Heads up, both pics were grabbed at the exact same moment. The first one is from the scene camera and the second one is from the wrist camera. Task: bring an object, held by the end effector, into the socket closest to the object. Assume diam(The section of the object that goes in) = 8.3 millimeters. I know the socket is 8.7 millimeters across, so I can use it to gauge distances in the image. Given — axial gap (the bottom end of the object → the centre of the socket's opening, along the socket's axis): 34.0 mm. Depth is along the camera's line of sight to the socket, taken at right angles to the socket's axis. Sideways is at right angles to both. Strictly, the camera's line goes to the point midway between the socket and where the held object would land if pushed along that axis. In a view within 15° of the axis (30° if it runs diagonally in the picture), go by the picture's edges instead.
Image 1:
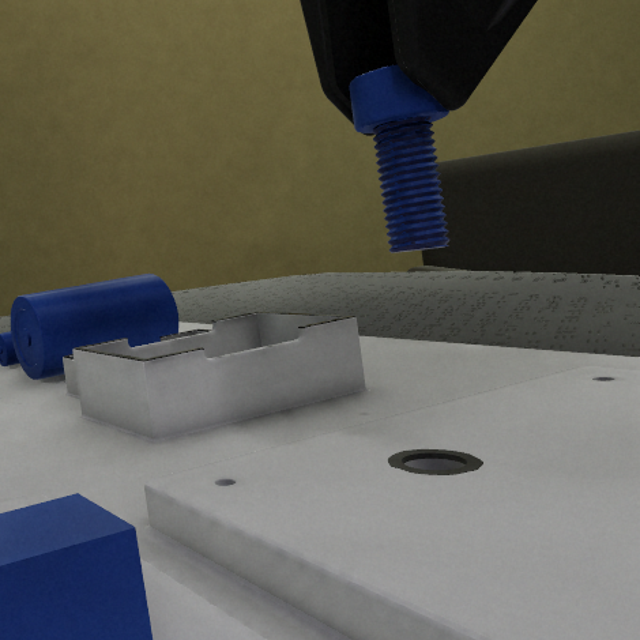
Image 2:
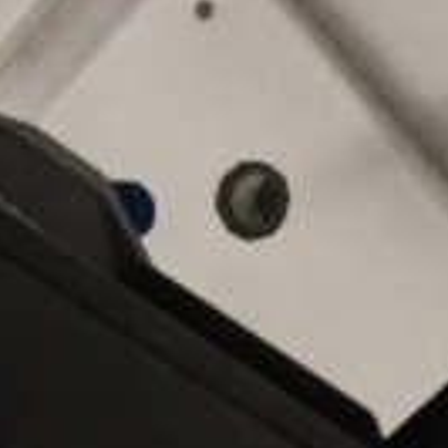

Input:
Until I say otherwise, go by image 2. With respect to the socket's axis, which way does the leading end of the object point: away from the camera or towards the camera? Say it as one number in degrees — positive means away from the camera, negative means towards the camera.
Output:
6
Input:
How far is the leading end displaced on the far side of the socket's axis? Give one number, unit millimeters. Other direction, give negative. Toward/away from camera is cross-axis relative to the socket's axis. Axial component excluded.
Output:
1
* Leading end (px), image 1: (419, 249)
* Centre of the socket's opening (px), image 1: (433, 461)
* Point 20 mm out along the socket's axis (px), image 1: (417, 337)
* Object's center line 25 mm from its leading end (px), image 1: (398, 92)
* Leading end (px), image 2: (128, 210)
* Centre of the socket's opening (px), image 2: (252, 200)
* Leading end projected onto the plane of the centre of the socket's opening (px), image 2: (243, 210)
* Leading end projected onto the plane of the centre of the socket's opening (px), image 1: (447, 464)
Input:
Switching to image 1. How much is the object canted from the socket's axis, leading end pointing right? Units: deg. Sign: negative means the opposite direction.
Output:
0
